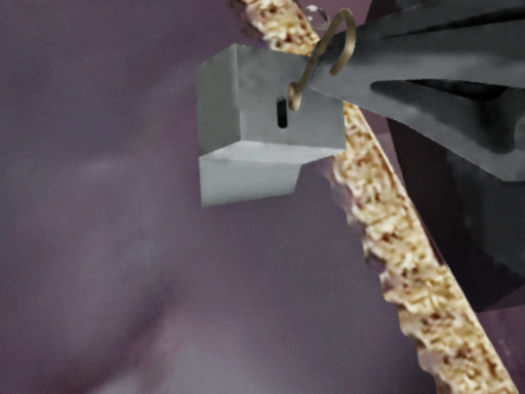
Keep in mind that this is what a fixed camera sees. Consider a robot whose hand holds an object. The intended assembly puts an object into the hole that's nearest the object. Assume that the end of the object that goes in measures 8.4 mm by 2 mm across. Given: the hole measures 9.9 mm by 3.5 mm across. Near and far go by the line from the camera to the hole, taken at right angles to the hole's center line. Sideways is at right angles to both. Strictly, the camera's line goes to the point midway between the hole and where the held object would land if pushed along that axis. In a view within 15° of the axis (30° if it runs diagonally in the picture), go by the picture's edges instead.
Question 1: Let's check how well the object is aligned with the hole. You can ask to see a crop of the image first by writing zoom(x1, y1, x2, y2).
zoom(250, 30, 380, 160)
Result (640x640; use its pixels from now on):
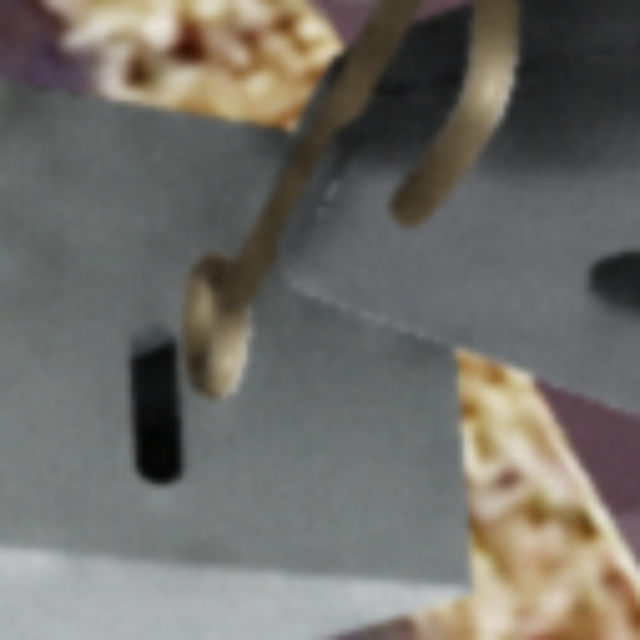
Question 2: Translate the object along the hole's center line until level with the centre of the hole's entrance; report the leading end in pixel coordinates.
[130, 384]
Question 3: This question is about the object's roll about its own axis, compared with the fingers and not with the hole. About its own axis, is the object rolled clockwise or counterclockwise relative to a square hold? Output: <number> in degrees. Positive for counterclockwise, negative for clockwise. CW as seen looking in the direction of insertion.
-1
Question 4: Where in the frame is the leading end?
[194, 356]
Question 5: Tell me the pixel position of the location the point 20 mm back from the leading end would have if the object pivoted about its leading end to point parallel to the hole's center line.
[412, 261]
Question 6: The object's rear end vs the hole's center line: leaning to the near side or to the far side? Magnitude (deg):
14° to the near side
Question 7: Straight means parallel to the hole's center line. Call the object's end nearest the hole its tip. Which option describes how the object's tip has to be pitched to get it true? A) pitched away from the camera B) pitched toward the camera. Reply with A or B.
B
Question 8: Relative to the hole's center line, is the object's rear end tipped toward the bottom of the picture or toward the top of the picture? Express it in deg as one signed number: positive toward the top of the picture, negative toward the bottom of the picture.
16
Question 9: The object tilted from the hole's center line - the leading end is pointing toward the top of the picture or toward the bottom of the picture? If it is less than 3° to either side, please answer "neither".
Down
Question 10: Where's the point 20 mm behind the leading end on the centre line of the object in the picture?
[295, 197]
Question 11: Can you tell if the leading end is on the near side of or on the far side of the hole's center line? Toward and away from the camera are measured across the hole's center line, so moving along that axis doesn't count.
Near side
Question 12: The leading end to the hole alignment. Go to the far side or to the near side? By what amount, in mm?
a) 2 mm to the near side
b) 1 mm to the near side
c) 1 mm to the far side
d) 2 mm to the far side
c
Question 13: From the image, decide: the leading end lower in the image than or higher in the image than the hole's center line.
Higher
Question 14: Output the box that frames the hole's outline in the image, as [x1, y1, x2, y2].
[129, 322, 182, 484]
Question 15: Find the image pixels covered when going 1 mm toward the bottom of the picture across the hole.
17.1
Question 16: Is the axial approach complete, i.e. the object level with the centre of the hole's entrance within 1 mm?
No
